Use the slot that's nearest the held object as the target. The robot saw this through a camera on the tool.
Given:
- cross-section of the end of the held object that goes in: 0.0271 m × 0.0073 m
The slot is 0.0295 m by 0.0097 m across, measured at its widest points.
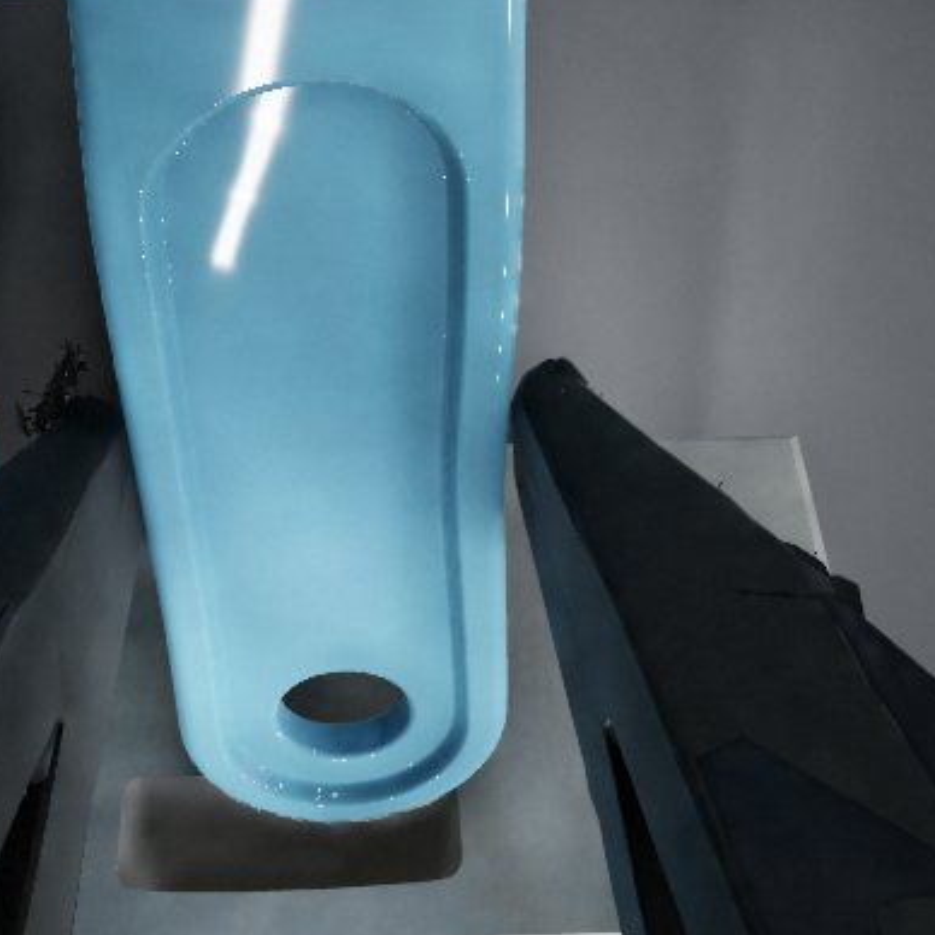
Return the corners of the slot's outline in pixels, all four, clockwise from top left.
(122, 778), (456, 766), (464, 883), (115, 897)
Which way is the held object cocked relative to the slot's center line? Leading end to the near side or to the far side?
Near side
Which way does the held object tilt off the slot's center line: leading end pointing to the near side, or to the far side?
Near side
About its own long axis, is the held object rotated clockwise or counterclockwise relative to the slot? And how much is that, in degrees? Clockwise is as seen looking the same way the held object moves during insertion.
0.5° counterclockwise
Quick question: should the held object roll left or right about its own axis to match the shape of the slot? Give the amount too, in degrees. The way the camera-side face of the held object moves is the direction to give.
0.5° left
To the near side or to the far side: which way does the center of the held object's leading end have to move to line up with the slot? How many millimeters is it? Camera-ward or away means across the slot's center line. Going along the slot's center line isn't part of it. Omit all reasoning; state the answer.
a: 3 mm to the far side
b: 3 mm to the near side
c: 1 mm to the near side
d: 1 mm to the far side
b
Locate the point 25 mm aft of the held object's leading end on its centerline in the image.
(337, 610)
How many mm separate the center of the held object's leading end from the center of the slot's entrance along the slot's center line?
1 mm
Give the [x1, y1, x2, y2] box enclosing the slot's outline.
[115, 766, 464, 897]
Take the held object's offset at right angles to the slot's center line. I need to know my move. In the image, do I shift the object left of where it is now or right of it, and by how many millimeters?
Left of it, 5 mm
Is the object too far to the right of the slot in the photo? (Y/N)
Y
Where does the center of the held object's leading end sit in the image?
(344, 790)
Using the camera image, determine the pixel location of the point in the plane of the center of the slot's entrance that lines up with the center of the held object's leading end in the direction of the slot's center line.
(345, 794)
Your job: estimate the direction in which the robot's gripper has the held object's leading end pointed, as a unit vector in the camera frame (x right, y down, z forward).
[0.01, 0.81, 0.59]
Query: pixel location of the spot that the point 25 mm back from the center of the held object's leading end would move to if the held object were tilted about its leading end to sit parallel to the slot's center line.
(342, 681)
